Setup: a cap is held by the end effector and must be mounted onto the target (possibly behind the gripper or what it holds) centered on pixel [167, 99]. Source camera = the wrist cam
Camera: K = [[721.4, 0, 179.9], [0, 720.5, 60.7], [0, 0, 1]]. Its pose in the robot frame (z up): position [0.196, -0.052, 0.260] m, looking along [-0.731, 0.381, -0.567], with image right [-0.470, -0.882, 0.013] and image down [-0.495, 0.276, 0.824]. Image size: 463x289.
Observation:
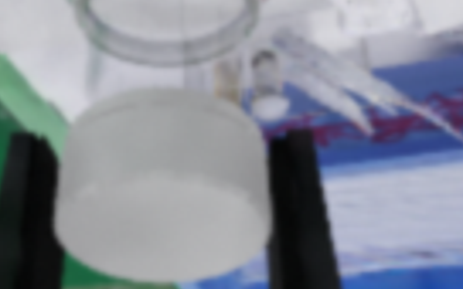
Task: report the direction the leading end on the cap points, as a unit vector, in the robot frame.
[-0.13, 0.05, -0.99]

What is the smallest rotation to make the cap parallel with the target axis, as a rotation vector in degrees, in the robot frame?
[-3, -8, 0]

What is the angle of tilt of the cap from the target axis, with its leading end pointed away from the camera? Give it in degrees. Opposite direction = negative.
8

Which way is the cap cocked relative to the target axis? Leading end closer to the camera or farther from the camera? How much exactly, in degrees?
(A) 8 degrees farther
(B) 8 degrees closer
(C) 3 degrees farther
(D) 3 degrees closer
A

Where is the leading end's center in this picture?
(164, 150)

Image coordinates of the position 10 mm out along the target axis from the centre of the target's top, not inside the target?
(167, 144)

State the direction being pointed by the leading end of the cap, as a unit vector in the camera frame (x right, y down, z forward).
[0.00, -0.74, 0.68]

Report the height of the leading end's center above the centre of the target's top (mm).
11.4

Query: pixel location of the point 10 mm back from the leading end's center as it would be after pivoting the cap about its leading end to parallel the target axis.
(164, 198)

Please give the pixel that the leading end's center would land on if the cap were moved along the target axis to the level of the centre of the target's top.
(164, 99)
